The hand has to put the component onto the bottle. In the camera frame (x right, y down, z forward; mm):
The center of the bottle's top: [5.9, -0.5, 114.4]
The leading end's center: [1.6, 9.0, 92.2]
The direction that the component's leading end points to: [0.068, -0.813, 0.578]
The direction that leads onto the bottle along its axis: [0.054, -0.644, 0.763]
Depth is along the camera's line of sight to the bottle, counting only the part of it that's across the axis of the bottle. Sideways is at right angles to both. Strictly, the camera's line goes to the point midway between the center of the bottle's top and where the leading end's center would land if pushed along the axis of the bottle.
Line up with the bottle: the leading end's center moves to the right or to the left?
Right
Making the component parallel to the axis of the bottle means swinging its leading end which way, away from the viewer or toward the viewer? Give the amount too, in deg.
Away, 14°
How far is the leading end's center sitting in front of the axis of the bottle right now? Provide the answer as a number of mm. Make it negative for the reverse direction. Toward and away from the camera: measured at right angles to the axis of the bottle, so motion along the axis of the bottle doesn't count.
7.0
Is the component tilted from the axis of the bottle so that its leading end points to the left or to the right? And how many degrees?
Right, 1°
